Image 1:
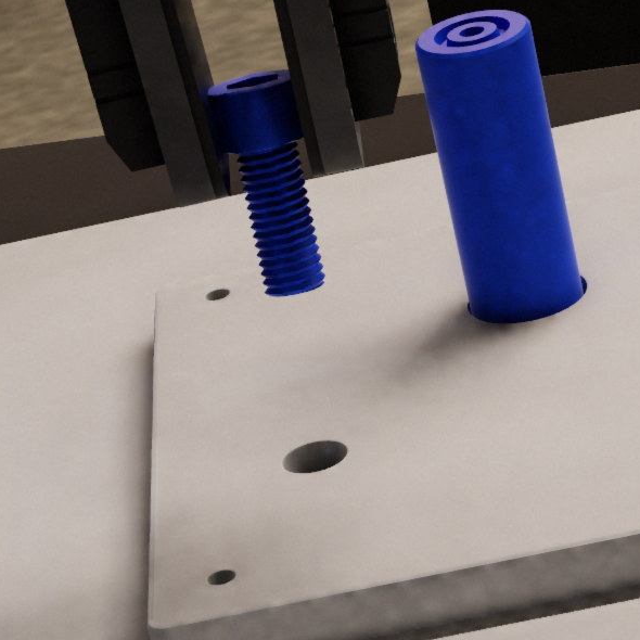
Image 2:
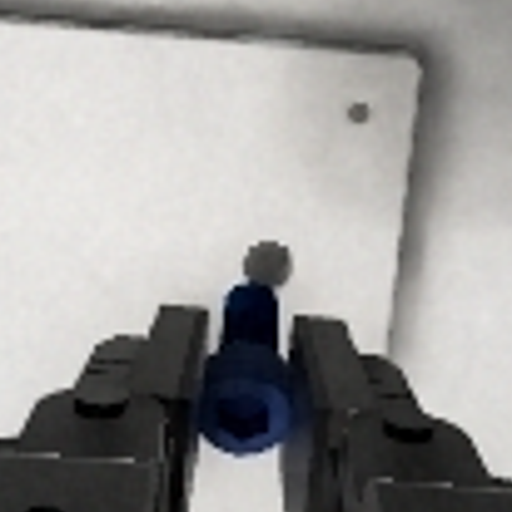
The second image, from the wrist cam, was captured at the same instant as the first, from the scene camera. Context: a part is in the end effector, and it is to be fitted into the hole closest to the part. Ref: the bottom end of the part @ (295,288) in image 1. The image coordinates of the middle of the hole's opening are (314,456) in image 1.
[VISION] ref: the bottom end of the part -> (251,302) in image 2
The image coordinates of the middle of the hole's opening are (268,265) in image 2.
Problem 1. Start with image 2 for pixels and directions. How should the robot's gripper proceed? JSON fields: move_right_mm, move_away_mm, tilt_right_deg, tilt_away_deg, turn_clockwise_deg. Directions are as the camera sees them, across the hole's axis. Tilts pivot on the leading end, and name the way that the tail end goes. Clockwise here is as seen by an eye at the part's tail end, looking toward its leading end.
{"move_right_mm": 2.7, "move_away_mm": 2.7, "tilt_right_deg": 1, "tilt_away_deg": -11, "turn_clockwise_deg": 0}
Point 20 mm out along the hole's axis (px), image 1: (283,325)
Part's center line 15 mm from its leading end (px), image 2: (247,358)
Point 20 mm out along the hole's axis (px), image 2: (269,305)
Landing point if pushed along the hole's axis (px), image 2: (253,251)
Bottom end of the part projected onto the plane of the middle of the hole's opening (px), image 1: (336,460)

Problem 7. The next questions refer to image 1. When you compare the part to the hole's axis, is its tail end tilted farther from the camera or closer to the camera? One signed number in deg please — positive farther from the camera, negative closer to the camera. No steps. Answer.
11

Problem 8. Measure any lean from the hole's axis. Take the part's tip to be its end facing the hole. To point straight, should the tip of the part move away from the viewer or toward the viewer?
away
